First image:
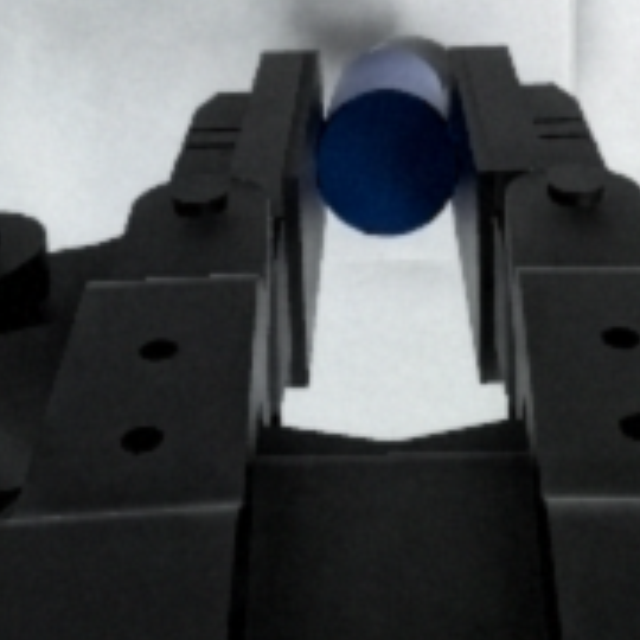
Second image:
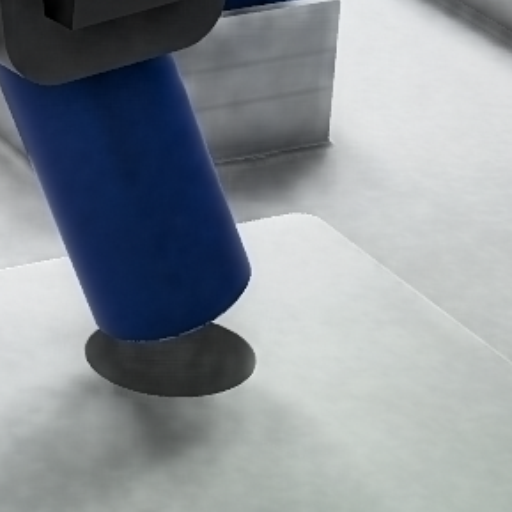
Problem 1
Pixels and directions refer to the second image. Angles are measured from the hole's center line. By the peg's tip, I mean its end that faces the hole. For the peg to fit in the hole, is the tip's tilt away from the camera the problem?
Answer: Yes

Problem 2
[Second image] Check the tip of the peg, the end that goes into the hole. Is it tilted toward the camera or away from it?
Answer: Away from it

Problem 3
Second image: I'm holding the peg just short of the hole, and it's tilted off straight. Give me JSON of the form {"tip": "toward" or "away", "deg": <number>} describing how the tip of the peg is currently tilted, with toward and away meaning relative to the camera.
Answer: {"tip": "away", "deg": 6}

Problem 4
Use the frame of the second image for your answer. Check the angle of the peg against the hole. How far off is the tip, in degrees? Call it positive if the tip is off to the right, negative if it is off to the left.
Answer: +21°

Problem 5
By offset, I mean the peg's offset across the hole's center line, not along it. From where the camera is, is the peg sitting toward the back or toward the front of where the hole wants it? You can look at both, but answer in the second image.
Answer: front

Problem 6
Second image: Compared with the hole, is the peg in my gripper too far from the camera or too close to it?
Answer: It's too close to the camera.
